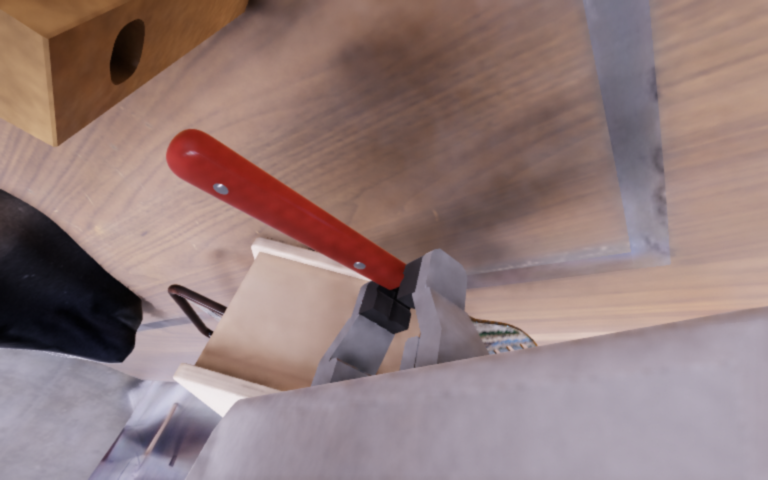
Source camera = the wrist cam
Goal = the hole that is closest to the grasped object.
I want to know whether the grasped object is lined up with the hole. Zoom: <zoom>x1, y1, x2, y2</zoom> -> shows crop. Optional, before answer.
<zoom>0, 0, 410, 410</zoom>
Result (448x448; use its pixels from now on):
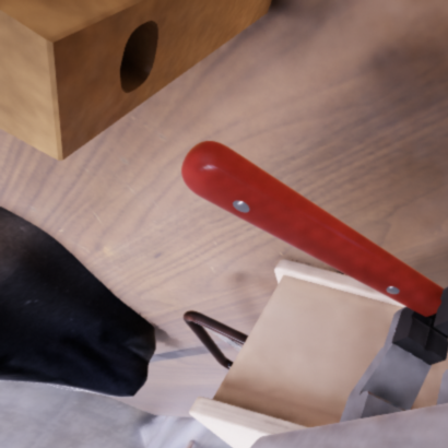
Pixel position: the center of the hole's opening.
(139, 58)
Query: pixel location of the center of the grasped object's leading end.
(186, 156)
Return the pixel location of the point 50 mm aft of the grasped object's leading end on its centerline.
(352, 257)
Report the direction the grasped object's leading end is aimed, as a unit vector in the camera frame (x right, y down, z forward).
[-0.76, -0.50, -0.42]
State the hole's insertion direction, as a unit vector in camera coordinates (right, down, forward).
[-0.77, -0.52, -0.36]
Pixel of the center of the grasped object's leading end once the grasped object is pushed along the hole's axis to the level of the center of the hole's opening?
(115, 111)
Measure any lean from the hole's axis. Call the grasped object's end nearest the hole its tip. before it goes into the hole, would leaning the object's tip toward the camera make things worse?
yes
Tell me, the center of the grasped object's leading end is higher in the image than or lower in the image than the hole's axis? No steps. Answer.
Lower
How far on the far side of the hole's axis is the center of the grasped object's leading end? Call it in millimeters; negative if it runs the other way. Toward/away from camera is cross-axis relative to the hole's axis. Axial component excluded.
+5.1
